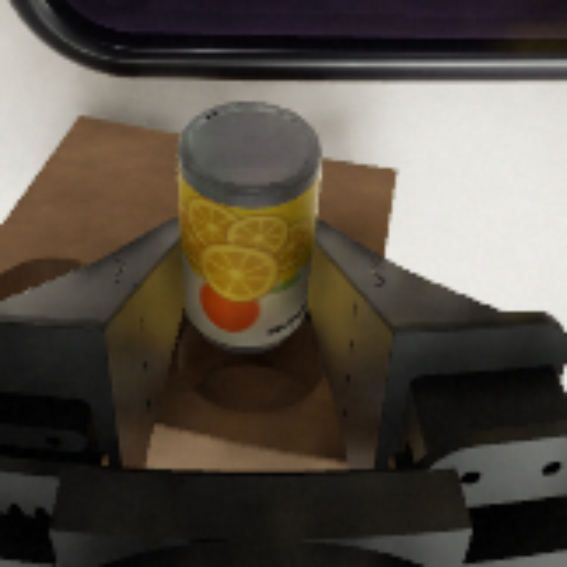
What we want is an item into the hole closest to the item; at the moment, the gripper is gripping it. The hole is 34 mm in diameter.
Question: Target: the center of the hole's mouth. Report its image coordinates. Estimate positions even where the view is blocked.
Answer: [252, 353]
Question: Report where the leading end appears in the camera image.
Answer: [245, 314]
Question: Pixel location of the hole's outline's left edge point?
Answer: [176, 349]
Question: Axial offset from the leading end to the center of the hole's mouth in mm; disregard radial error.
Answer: 1.6 mm
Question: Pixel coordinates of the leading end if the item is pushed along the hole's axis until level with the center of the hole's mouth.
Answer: [245, 319]
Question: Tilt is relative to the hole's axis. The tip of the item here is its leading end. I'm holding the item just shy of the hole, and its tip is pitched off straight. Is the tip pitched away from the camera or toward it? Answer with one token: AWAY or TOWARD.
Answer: AWAY
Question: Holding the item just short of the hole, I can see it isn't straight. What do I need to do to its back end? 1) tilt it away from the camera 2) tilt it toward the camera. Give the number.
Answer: 1
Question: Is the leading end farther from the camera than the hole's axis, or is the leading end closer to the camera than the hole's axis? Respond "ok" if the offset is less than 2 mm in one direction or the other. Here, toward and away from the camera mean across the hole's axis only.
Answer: Farther
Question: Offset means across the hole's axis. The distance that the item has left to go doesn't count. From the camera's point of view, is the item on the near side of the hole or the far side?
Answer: The far side.
